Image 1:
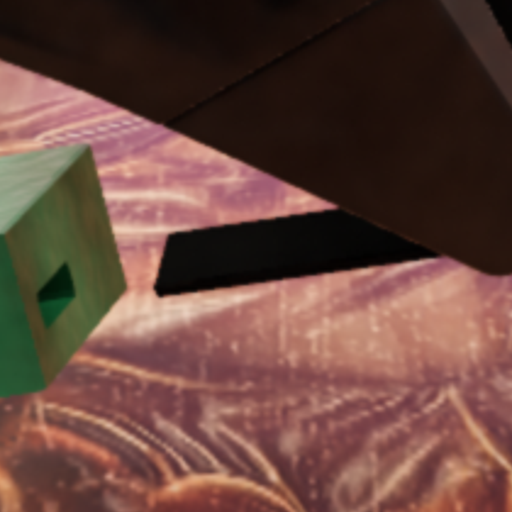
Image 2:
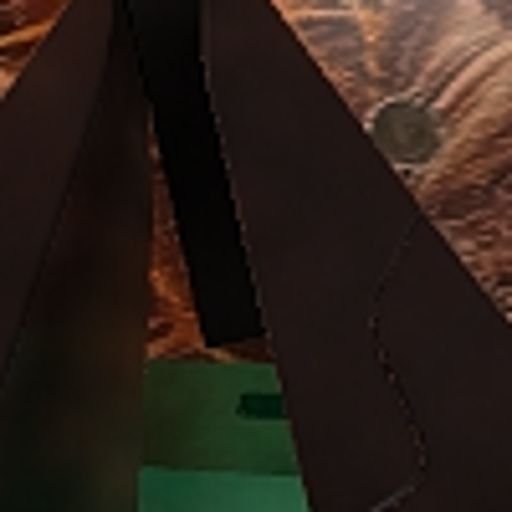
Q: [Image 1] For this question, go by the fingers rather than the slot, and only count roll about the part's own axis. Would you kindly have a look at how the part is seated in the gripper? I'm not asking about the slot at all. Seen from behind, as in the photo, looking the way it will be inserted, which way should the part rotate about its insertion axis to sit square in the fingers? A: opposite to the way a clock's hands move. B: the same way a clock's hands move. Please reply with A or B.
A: B
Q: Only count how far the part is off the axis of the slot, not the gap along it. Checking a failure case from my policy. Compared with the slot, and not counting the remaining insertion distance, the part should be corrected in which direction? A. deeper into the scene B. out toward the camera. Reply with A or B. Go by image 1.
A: B
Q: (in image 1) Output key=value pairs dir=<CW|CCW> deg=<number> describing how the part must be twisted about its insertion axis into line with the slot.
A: dir=CW deg=21
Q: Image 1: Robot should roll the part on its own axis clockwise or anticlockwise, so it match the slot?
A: clockwise
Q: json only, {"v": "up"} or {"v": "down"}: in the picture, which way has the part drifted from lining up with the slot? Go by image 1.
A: {"v": "up"}
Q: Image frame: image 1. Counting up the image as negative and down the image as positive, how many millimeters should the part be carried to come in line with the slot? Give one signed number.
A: +1.2 mm
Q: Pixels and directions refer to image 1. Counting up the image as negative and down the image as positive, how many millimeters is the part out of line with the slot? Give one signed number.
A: -1.2 mm
